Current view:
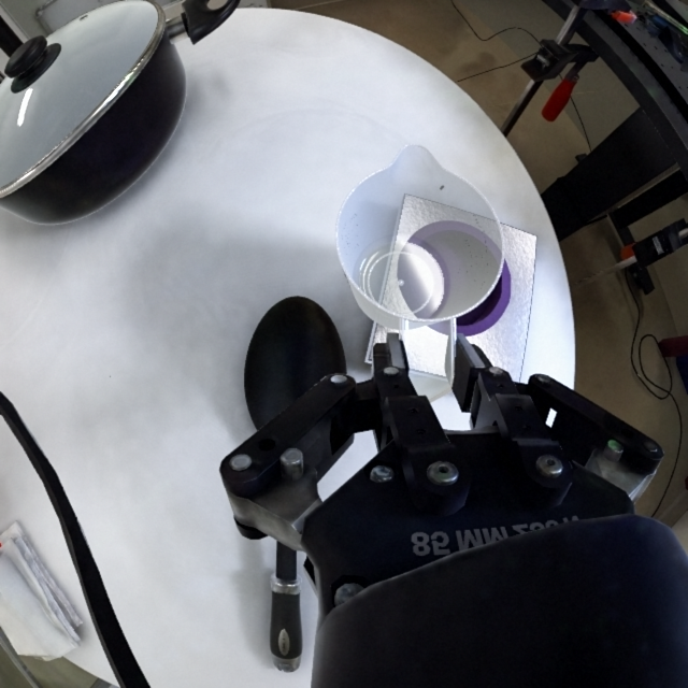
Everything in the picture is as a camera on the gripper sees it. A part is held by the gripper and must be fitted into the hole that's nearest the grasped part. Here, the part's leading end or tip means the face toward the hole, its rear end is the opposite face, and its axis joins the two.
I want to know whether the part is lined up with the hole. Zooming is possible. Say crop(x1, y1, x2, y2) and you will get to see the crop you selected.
crop(230, 80, 640, 490)
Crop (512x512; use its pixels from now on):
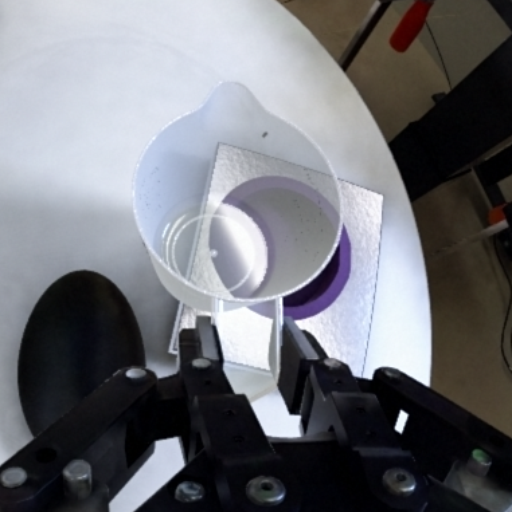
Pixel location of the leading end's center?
[213, 253]
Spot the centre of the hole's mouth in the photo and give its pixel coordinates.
[284, 245]
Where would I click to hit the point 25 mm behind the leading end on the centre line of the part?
[219, 240]
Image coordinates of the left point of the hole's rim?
[222, 243]
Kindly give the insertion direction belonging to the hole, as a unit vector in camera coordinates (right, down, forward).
[-0.02, 0.09, 1.00]
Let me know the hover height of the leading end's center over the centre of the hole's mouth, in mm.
4
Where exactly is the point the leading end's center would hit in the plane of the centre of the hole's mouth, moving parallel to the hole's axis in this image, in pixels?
[211, 255]
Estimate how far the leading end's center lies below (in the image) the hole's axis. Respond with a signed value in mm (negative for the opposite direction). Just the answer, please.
+8
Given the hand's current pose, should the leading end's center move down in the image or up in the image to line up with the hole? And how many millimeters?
8 mm up
